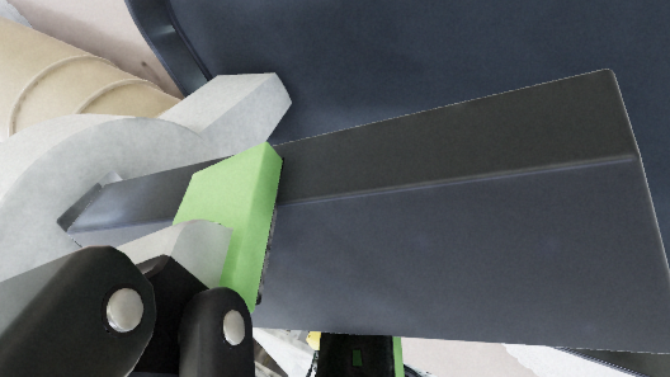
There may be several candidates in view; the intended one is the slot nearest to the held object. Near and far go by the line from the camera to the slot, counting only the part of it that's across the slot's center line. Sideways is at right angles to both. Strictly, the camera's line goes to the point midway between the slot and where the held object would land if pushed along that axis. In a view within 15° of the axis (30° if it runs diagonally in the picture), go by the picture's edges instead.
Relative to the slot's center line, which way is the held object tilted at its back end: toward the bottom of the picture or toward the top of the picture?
Up
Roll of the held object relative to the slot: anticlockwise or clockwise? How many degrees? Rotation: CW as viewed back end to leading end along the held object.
Anticlockwise, 3.4°
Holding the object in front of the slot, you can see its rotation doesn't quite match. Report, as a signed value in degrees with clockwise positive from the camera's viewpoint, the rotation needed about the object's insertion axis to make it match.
+3.4 degrees
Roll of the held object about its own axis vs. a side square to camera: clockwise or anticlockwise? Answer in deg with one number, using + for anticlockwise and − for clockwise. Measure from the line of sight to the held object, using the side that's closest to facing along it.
-35.9
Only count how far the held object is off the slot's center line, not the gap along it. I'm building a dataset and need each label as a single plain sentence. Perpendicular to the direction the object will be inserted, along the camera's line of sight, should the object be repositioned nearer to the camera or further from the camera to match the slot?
It should be repositioned further from the camera.
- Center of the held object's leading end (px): (145, 256)
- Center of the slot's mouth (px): (137, 249)
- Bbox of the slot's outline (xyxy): [52, 168, 202, 322]
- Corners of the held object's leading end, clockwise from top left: (105, 182), (209, 274), (183, 324), (63, 233)
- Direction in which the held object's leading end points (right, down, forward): [-0.82, 0.23, 0.53]
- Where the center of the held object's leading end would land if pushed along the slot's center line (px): (130, 249)
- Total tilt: 15.3°
